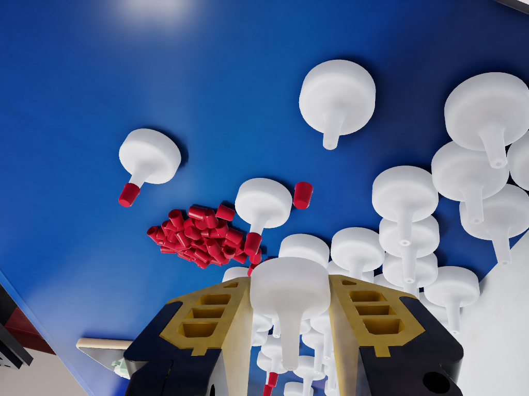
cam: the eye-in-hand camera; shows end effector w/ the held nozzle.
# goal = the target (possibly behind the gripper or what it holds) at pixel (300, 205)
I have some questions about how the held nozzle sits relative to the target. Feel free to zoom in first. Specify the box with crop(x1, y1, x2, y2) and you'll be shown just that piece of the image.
crop(180, 160, 410, 390)
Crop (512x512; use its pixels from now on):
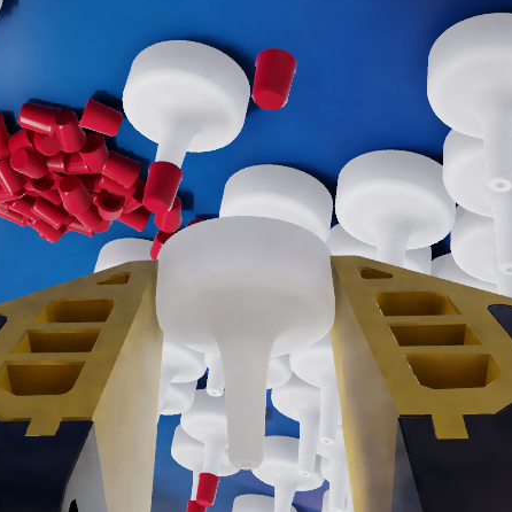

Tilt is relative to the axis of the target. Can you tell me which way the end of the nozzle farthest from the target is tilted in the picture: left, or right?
Right

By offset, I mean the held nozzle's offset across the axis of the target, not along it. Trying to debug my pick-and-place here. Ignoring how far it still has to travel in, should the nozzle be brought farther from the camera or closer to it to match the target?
Closer

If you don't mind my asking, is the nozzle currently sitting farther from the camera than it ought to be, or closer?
farther

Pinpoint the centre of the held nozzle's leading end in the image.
[244, 264]

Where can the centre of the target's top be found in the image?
[268, 100]

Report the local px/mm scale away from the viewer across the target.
3.3

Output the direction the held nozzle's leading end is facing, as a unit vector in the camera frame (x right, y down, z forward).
[0.03, -0.75, 0.66]

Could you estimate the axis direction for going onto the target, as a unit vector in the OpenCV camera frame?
[0.20, -0.73, 0.65]

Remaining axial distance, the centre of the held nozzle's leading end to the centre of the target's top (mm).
32.9 mm

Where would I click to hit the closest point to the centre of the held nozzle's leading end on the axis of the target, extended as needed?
[241, 239]

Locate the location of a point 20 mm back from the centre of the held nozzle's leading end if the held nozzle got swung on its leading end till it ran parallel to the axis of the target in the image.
[225, 365]

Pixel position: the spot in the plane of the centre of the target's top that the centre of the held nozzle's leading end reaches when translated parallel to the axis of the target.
[271, 126]
